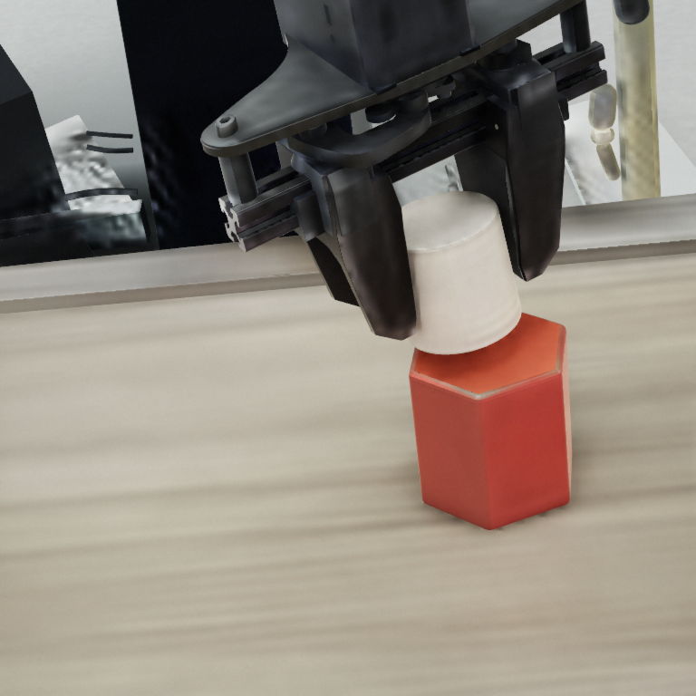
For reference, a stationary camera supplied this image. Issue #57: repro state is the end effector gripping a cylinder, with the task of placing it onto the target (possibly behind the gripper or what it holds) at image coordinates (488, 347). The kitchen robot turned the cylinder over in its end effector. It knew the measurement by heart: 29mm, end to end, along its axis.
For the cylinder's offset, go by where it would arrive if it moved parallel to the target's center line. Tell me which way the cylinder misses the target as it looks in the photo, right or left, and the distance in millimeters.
Left, 5 millimeters
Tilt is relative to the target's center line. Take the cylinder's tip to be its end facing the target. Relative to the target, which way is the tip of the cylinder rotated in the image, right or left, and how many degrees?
Right, 8 degrees
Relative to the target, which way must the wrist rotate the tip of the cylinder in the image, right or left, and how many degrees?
Left, 8 degrees
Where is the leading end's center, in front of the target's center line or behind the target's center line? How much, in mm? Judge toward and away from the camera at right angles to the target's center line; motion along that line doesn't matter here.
3 mm behind
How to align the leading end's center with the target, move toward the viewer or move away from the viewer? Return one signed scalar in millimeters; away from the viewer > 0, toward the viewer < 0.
-3
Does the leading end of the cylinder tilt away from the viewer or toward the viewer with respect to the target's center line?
Toward
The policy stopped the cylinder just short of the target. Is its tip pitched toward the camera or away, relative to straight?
Its tip is pitched toward the camera.
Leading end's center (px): (464, 323)
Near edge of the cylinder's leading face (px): (466, 354)
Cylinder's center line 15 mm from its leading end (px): (451, 271)
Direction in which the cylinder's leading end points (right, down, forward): [0.24, 0.84, 0.49]
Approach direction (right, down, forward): [0.11, 0.84, 0.53]
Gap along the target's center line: 5 mm
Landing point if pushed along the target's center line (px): (465, 342)
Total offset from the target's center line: 6 mm
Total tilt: 8°
